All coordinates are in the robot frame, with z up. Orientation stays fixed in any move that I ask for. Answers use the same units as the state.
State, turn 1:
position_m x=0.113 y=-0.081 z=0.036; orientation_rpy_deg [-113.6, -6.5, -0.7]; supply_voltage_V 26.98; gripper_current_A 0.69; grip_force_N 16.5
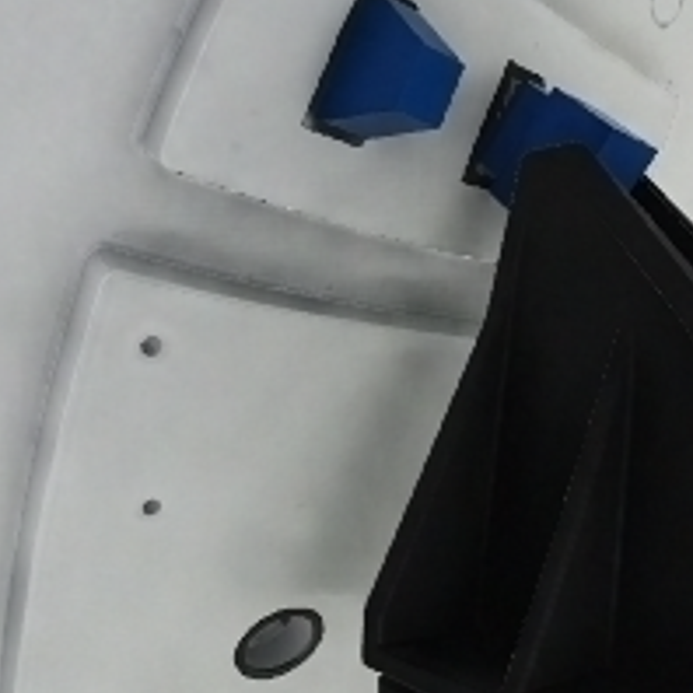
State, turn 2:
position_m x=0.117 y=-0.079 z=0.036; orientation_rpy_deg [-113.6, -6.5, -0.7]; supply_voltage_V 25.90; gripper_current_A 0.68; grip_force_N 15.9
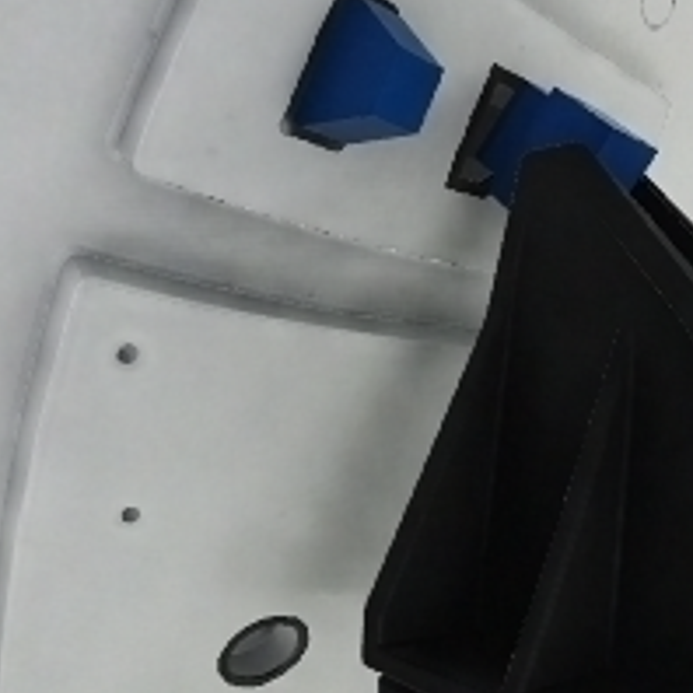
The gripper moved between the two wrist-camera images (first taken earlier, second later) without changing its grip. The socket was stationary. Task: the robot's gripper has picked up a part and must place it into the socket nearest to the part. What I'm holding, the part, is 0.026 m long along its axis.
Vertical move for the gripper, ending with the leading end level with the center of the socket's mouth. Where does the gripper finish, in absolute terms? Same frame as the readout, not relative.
x=0.117 y=-0.079 z=0.033

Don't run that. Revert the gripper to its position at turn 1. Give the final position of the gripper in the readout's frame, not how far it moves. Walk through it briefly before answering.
Now at x=0.117 y=-0.079 z=0.036
Move by x=-0.004 y=-0.002 z=0.000
x: 0.117 - 0.004 = 0.113
y: -0.079 - 0.002 = -0.081
z: 0.036 + 0.000 = 0.036
So: x=0.113 y=-0.081 z=0.036
